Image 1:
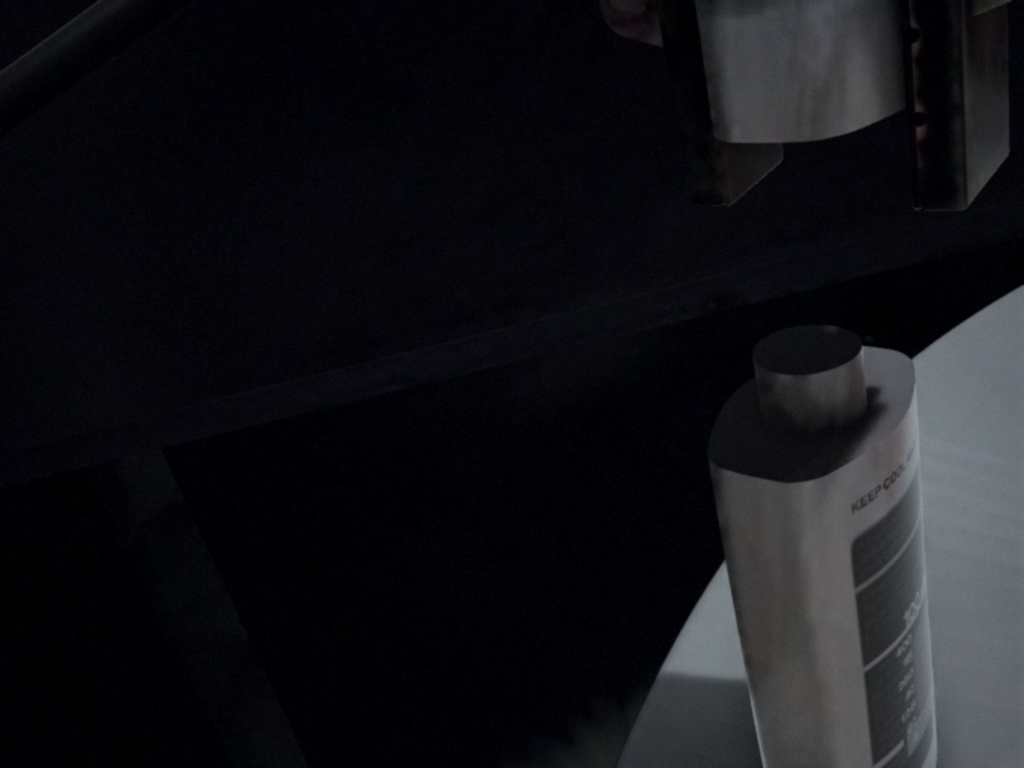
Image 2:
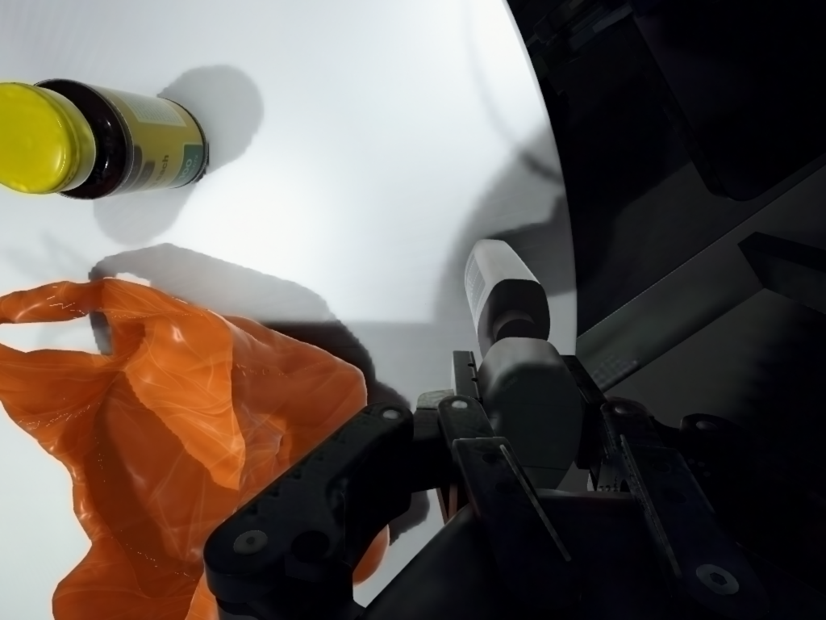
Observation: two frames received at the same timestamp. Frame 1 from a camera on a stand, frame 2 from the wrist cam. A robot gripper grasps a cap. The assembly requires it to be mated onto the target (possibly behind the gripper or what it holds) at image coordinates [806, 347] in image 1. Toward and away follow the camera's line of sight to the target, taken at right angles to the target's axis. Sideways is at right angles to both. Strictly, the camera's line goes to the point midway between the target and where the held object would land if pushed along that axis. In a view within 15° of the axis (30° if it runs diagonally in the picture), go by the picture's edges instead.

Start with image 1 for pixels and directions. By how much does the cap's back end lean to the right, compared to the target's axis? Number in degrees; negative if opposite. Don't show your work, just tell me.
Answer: 0

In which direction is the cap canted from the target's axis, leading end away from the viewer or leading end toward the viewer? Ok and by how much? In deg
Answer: 0°

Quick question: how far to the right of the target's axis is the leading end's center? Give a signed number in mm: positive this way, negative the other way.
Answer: 8

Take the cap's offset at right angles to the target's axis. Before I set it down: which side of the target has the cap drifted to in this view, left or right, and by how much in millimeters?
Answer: Right, 8 millimeters

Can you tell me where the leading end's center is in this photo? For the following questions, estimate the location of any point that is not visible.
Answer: (837, 90)

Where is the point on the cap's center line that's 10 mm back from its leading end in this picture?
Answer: (831, 22)

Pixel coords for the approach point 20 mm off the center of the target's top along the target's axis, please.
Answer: (794, 239)

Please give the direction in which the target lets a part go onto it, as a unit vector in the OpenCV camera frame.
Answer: [0.23, 0.86, 0.46]

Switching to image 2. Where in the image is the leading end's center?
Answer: (517, 400)

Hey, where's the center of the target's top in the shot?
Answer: (518, 339)

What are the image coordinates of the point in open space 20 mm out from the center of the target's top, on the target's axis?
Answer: (527, 359)

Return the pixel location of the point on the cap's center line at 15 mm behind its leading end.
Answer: (525, 425)

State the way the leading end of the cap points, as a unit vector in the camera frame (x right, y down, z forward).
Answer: [0.04, -0.31, 0.95]

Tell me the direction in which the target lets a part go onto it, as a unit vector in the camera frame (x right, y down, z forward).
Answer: [0.04, -0.32, 0.95]

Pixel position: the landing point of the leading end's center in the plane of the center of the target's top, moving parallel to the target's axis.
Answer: (500, 349)

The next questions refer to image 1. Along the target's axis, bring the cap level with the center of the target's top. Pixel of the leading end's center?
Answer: (858, 338)
